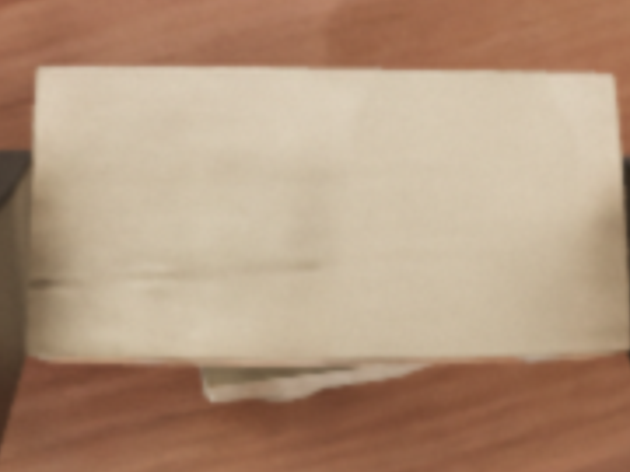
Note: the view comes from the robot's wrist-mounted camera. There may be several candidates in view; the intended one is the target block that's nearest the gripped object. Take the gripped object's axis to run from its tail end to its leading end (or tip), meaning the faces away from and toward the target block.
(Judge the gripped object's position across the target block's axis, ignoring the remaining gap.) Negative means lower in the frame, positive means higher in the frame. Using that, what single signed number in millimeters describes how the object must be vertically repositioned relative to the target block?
-0.7 mm
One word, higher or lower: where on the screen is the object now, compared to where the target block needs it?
higher
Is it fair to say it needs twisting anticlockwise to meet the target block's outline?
Yes
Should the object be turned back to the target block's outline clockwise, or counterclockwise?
counterclockwise
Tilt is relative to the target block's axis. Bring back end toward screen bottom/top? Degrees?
Toward screen top, 2°
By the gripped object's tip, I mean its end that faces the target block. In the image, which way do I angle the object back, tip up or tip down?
Tip down
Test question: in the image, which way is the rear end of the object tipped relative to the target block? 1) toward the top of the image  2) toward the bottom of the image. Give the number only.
2
